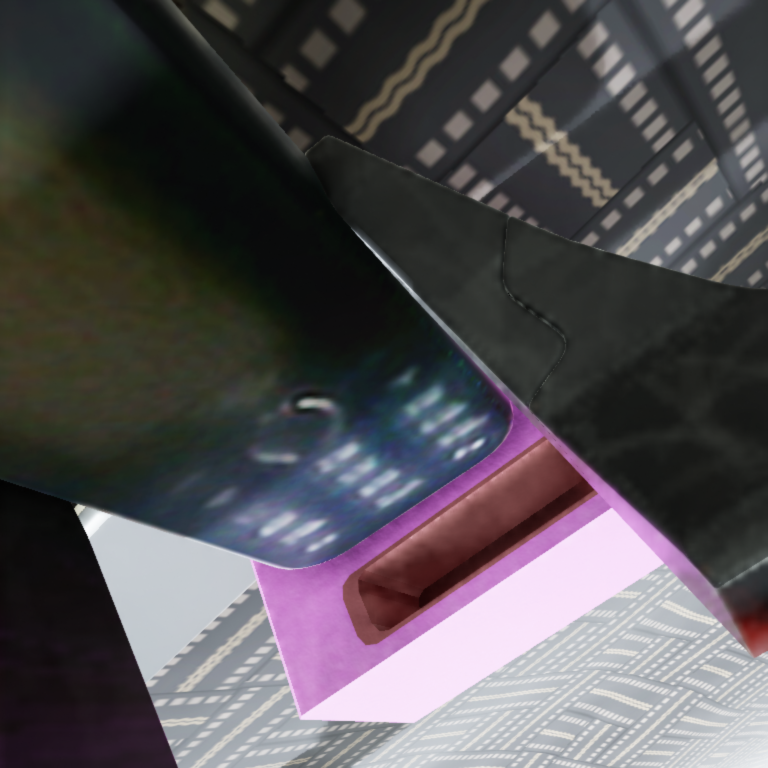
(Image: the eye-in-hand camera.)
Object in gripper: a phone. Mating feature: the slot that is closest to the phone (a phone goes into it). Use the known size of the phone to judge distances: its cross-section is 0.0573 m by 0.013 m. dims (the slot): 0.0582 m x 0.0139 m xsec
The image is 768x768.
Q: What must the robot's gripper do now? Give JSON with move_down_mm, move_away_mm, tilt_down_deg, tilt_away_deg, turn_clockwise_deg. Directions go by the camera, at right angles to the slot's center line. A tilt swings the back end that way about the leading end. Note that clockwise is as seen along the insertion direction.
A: {"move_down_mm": 0.9, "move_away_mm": -17.4, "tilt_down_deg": 2, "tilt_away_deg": 3, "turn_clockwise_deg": -1}
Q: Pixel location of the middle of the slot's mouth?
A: (477, 528)
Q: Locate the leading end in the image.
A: (405, 485)
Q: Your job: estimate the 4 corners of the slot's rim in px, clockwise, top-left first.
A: (353, 577), (580, 415), (621, 471), (377, 637)
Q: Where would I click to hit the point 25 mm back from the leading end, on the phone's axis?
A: (344, 447)
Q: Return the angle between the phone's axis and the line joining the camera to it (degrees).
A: 31
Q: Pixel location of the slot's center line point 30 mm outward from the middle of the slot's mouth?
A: (400, 488)
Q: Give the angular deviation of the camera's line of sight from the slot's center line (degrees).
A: 28
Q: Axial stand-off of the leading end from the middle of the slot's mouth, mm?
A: 4 mm
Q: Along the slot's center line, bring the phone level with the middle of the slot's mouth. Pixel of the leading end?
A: (414, 490)
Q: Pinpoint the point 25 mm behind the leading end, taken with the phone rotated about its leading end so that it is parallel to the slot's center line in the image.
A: (336, 448)
